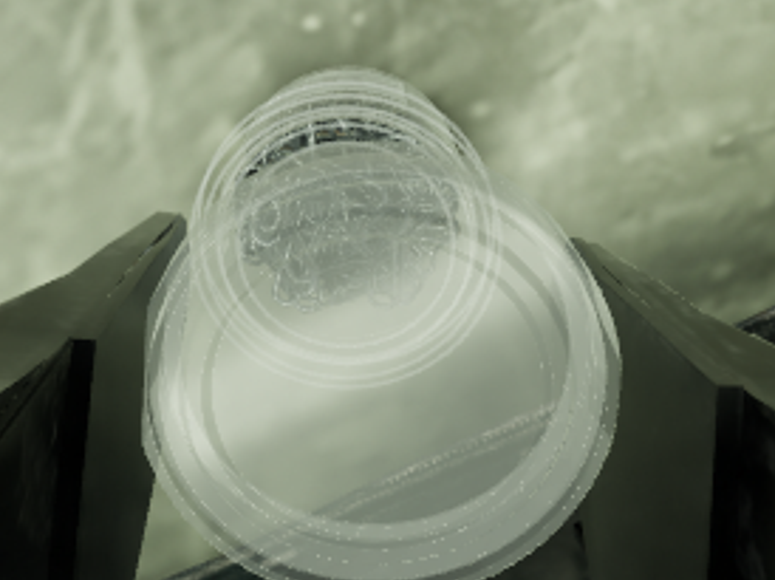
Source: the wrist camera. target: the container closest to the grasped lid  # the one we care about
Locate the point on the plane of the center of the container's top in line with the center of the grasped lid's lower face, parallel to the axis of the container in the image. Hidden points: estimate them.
[370, 222]
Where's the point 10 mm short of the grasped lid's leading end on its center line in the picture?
[377, 393]
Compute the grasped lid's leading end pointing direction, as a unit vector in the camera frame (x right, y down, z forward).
[0.00, -0.30, 0.95]
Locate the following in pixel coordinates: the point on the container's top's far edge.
[345, 366]
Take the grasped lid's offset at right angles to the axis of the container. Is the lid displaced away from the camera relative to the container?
No
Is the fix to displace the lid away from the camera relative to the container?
Yes
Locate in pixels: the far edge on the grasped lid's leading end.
[373, 547]
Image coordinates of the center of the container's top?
[345, 249]
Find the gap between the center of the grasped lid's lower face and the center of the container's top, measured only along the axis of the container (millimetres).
55.9
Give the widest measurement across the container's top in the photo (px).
258
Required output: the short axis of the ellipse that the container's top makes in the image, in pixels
241
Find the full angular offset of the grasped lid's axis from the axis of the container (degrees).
0
